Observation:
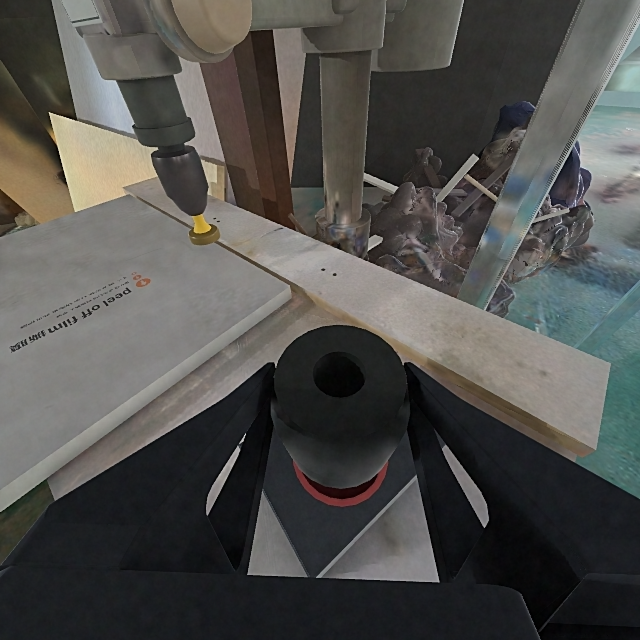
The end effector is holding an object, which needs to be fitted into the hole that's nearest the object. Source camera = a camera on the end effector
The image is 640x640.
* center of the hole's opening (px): (339,450)
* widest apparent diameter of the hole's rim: 89 px
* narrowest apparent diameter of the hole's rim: 84 px
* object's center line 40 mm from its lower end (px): (339,382)
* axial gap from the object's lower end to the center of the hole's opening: 55.0 mm
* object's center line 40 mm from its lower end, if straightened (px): (339,382)
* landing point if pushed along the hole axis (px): (338,466)

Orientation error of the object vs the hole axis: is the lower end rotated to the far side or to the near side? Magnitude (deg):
0°

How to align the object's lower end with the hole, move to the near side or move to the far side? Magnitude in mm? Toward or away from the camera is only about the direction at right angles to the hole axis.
far side, 9.1 mm

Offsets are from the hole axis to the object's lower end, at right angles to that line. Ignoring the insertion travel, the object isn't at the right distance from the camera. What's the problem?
It's too close to the camera.
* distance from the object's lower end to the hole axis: 9.1 mm
